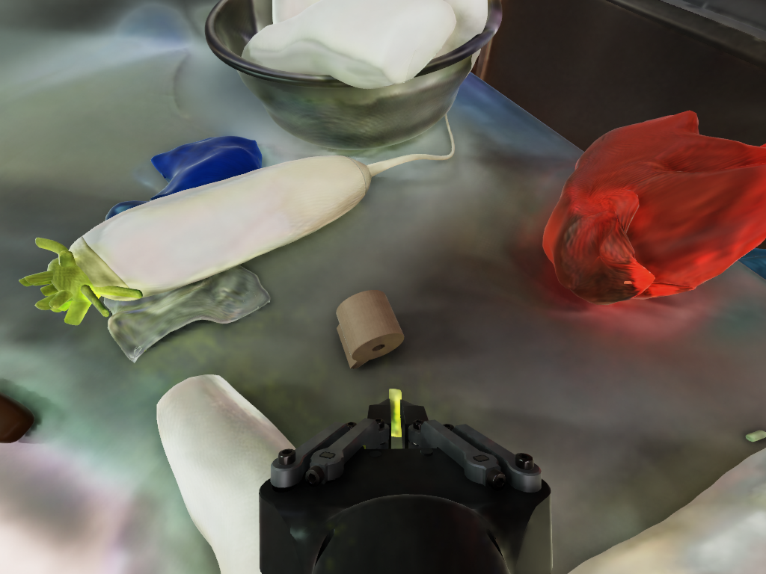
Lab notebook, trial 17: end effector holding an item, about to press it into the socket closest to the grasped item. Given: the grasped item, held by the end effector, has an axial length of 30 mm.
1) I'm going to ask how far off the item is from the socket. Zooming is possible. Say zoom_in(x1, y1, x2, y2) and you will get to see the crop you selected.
zoom_in(320, 320, 460, 460)
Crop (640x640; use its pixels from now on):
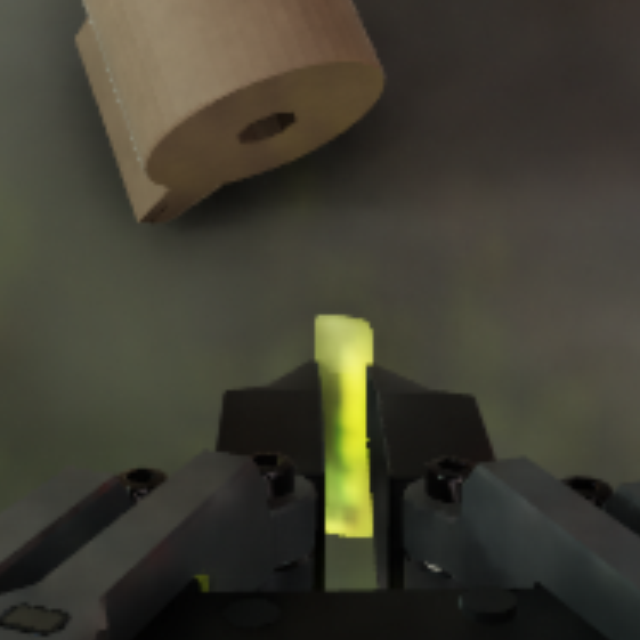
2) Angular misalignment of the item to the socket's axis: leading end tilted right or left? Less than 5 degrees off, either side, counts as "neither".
right
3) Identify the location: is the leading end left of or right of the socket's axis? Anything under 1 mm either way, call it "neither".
neither
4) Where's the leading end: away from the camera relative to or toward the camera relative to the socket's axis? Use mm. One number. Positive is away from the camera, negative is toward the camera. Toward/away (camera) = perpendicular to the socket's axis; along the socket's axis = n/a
-3.0
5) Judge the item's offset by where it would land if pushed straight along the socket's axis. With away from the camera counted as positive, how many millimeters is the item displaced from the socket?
-3.0 mm
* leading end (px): (341, 314)
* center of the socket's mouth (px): (266, 127)
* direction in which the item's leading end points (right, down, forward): [0.01, -0.87, 0.49]
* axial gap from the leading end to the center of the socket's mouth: 32.2 mm
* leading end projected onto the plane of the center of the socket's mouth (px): (264, 121)
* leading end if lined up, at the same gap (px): (343, 319)
